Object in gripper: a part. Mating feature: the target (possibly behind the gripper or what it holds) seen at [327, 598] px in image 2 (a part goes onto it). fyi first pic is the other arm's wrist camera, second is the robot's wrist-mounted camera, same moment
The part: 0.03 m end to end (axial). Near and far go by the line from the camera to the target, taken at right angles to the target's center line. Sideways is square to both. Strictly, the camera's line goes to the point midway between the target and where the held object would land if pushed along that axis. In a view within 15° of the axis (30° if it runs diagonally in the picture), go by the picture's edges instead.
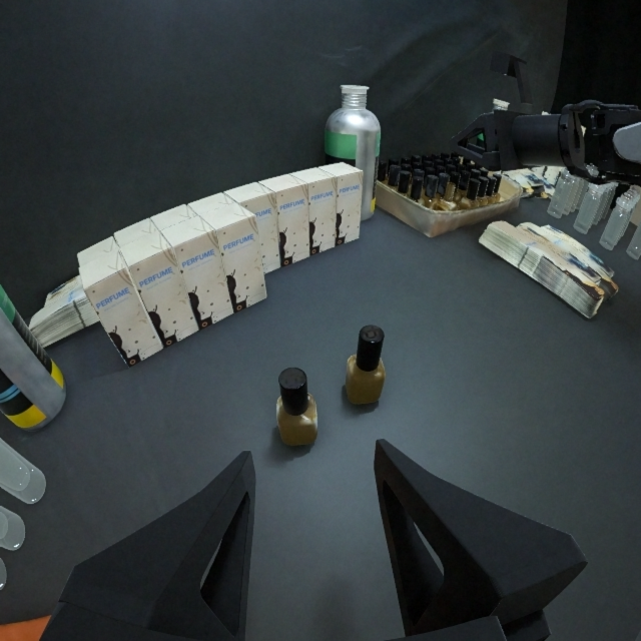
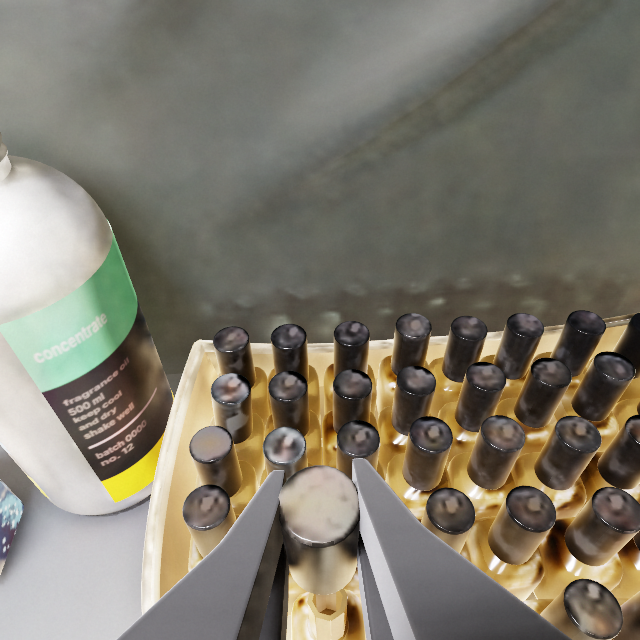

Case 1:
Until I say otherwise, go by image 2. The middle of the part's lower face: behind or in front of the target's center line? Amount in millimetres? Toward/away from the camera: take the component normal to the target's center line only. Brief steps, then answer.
Image 2: lower end at (322, 558), target at (327, 598)
Image 1: lower end at (459, 155), target at (451, 183)
Let g be the gap along the axis, d the offset away from image 2's camera, and s the offset to the right in image 2
s ≈ -0.9 mm
In image 2 it looks 8.0 mm out along the axis: 0.28 g + 0.96 d + 0.01 s = 8.0
In image 1 it looks 40.5 mm out along the axis: 0.95 g + 0.18 d + 0.26 s = 40.5
Solving: g = 43.7 mm, d = -4.4 mm
=> In front, 4.4 mm
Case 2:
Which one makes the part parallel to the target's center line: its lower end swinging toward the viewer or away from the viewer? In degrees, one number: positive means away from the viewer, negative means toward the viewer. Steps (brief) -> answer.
Lower end at (322, 558)
20 mm back along its center line: (320, 522)
If it were straight, that would be at (321, 520)
The difference has a component of 2.4 px toward the viewer
At about 4.98 px/mm, that's 2.4 / 4.98 = 0.5 mm
Its back end leans asin(0.5 / 20) = 1° that way, so its lower end points away from the viewer
=> -1
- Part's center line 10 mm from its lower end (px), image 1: (460, 148)
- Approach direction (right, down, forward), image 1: [0.00, 0.71, 0.70]
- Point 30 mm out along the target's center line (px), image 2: (326, 560)
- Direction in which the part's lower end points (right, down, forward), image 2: [0.03, 0.69, 0.72]
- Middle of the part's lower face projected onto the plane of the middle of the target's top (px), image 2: (324, 615)
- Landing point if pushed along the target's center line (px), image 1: (453, 185)
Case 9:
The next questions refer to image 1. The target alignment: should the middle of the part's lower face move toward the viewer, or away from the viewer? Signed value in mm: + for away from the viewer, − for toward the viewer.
3.2
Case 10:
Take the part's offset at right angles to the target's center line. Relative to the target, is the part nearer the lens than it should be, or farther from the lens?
Nearer
